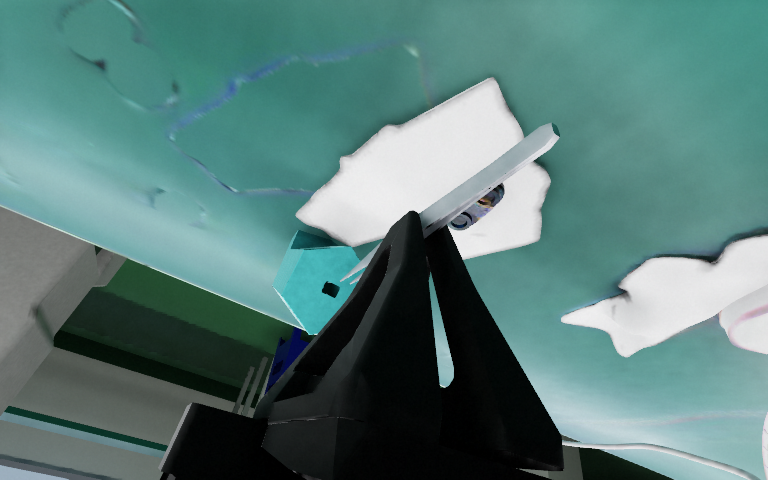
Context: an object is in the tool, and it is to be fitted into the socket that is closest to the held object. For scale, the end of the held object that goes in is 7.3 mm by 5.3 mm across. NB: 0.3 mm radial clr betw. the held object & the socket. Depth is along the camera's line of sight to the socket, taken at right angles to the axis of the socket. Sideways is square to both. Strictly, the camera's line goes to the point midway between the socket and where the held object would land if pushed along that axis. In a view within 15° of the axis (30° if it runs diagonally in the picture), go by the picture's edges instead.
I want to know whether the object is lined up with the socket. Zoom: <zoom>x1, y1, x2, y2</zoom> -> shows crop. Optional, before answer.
<zoom>280, 230, 380, 330</zoom>
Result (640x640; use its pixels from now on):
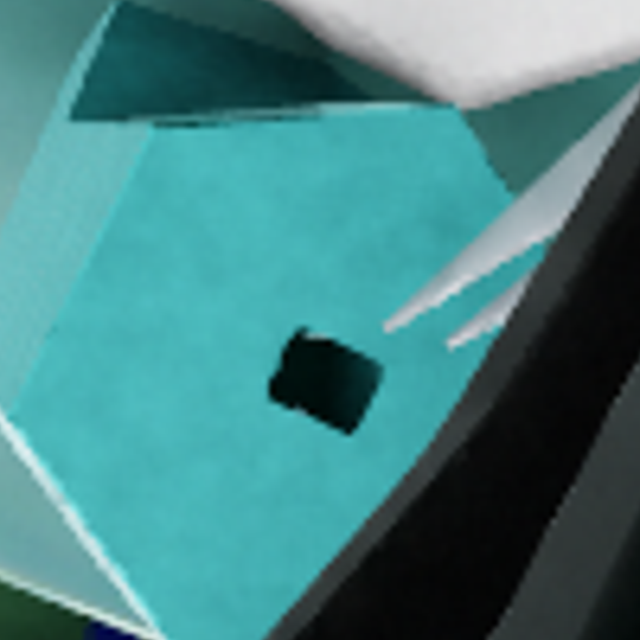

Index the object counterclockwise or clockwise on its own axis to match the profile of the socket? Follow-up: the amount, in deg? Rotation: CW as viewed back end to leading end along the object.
10.3° clockwise

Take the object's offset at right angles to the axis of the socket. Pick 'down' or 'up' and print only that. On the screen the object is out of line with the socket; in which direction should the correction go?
down

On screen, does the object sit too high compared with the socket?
Yes

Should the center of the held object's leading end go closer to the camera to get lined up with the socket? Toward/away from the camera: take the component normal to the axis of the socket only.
yes

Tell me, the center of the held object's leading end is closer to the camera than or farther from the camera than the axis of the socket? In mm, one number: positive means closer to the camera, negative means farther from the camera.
-4.6

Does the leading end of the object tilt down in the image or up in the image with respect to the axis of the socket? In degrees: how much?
26.2° down

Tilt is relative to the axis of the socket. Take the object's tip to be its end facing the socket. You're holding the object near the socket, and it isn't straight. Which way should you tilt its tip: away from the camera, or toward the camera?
away

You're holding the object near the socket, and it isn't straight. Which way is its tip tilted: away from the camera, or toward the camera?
toward
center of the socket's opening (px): [325, 381]
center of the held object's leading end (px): [418, 335]
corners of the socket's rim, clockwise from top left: [296, 323], [389, 366], [355, 438], [261, 396]
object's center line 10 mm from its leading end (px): [480, 290]
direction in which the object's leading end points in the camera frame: [-0.53, 0.41, 0.74]
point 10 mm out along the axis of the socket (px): [359, 396]
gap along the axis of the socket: 2.9 mm
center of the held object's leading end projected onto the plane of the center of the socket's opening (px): [407, 332]
